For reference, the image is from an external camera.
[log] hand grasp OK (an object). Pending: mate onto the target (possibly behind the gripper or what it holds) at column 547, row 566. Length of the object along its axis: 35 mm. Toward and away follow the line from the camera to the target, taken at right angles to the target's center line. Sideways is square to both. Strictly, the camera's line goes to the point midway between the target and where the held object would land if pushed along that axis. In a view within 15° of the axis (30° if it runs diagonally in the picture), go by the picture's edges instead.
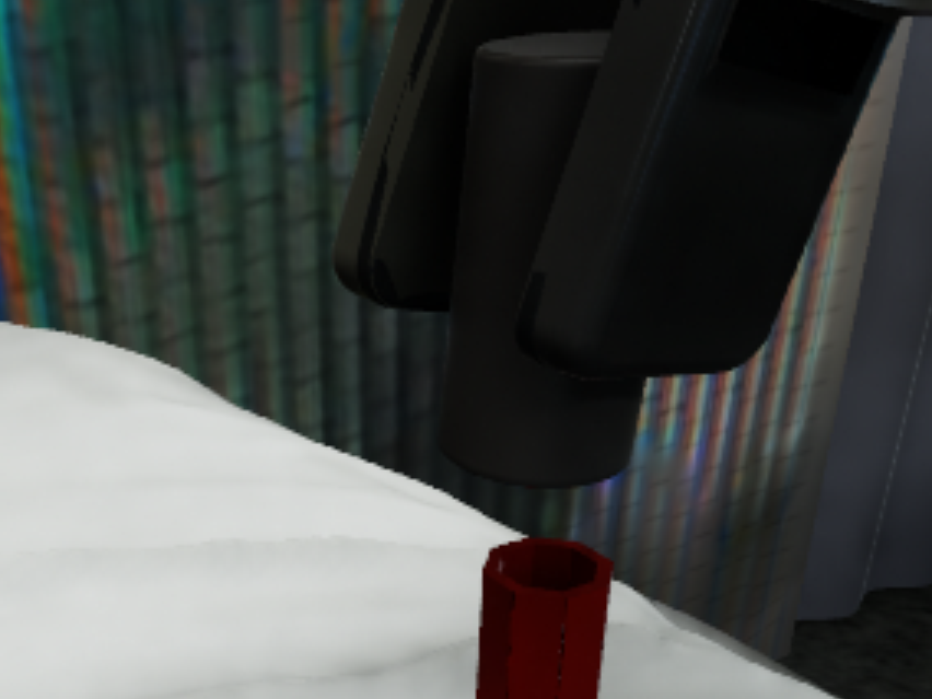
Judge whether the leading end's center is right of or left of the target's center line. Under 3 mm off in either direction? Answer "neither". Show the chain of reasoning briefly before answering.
Leading end at (531, 448), target at (547, 566)
Gap along the axis ≈ 15.2 mm
Pushed straight on, it lands at (521, 589)
Its miss has a component of 24.3 px left
Scale that way ≈ 10.71 px/mm
Offset = 24.3 / 10.71 = 2.3 mm
So: neither
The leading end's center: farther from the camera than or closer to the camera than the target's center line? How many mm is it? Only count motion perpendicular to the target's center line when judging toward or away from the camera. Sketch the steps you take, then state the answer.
Leading end at (531, 448), target at (547, 566)
Gap along the axis ≈ 15.2 mm
Pushed straight on, it lands at (521, 589)
Its miss has a component of 24.9 px closer to the camera
Scale that way ≈ 5.03 px/mm
Offset = 24.9 / 5.03 = 5.0 mm
So: Closer, 5.0 mm
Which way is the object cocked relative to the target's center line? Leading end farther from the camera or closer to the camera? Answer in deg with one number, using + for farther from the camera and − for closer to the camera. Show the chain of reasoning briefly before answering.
If it were straight, the object would be seen about 66° from end-on
It's seen about 65° from end-on
Its top leans 66 - 65 = 1° closer to the camera, so its leading end points farther from the camera
So: 1
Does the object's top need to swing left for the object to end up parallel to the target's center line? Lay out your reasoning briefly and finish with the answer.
Leading end at (531, 448)
30 mm back along its center line: (580, 105)
If it were straight, that would be at (555, 105)
The difference has a component of 24.7 px right
At about 13.56 px/mm, that's 24.7 / 13.56 = 1.8 mm
Its top leans asin(1.8 / 30) = 3° that way, so its leading end points left
So: Yes
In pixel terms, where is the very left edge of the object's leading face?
(437, 439)
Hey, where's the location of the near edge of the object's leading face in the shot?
(527, 489)
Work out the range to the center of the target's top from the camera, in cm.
12.2 cm
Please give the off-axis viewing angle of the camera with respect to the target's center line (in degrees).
60 degrees
